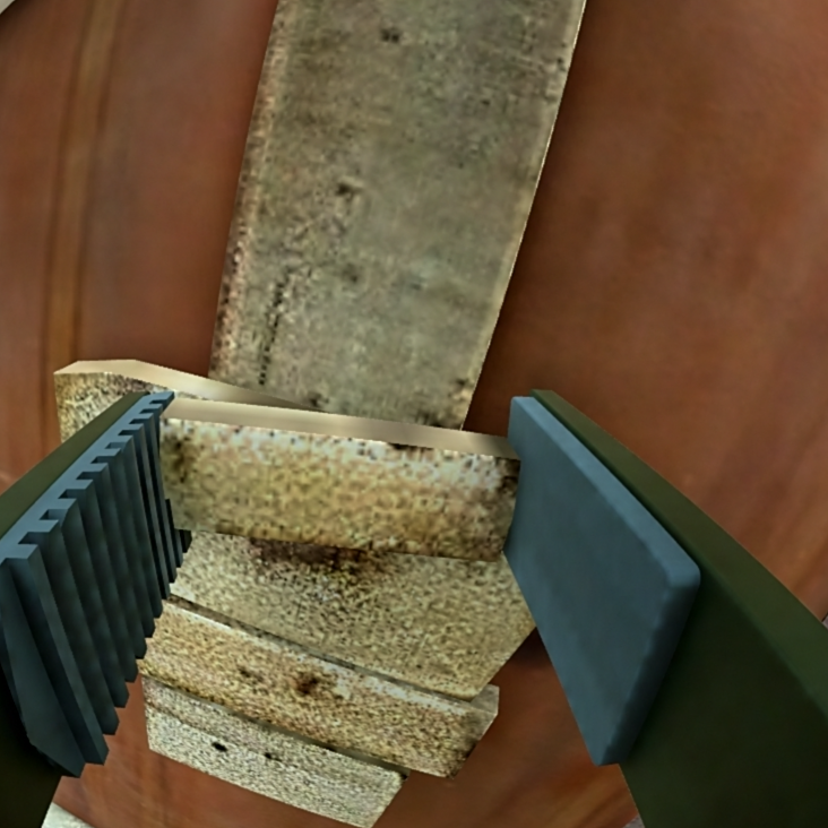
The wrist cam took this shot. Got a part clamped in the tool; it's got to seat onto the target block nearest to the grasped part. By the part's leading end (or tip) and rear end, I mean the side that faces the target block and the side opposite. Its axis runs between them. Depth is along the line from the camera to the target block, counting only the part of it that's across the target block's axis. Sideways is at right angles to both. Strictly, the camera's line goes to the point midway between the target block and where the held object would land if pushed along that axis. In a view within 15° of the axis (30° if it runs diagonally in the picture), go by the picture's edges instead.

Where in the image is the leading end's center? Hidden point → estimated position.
(339, 467)
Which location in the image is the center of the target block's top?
(283, 539)
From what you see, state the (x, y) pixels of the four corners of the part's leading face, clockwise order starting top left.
(173, 396), (513, 437), (487, 533), (172, 498)
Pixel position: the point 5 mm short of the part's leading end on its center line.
(339, 482)
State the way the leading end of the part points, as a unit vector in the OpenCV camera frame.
[-0.01, -0.47, 0.88]
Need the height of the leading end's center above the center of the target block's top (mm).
10
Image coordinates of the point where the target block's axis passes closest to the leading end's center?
(263, 571)
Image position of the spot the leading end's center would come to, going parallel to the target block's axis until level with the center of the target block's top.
(355, 441)
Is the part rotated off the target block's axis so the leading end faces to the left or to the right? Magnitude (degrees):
13 degrees left
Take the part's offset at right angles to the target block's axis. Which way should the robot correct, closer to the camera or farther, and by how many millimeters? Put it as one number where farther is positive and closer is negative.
+25 mm
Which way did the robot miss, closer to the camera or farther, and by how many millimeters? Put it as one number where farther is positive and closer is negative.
-25 mm
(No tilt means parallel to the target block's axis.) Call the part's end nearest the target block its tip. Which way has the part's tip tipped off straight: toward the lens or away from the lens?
Away from the lens, by 8°.
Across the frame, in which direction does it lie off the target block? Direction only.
right
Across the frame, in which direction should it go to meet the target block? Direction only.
left
